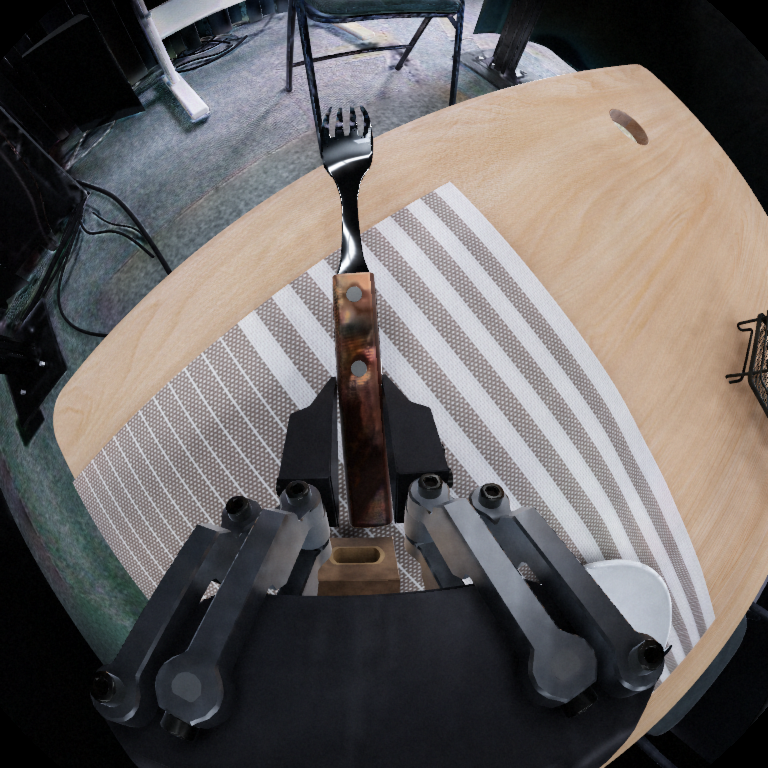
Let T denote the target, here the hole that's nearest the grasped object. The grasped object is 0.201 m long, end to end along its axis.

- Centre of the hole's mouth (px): [356, 555]
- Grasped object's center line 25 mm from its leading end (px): [366, 468]
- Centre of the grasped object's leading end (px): [371, 525]
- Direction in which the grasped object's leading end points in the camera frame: [0.06, 1.00, 0.07]
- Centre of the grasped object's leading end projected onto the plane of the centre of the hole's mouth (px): [371, 543]
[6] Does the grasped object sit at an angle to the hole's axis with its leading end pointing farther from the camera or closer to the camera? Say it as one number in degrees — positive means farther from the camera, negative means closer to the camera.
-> -4
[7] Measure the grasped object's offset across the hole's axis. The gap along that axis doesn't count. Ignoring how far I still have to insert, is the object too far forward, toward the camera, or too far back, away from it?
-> It's too far back.
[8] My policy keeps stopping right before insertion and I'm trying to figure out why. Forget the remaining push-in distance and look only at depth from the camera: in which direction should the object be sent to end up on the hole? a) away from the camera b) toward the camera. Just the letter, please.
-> b
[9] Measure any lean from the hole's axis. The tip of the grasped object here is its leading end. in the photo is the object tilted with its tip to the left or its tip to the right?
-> right
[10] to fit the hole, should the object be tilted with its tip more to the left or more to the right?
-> left
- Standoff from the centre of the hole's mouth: 9.3 mm
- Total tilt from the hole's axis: 5°
